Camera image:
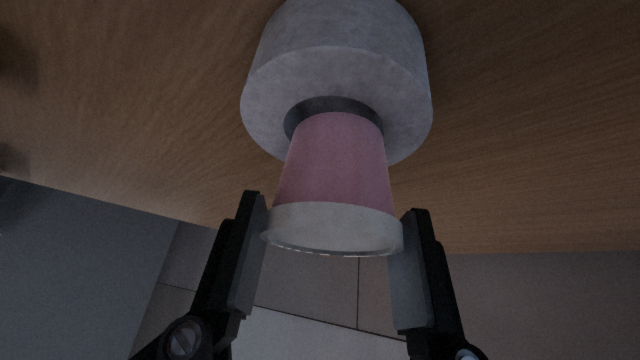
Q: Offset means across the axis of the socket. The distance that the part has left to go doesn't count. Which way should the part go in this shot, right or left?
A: It should go left.

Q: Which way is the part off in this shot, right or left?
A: It's off to the right.
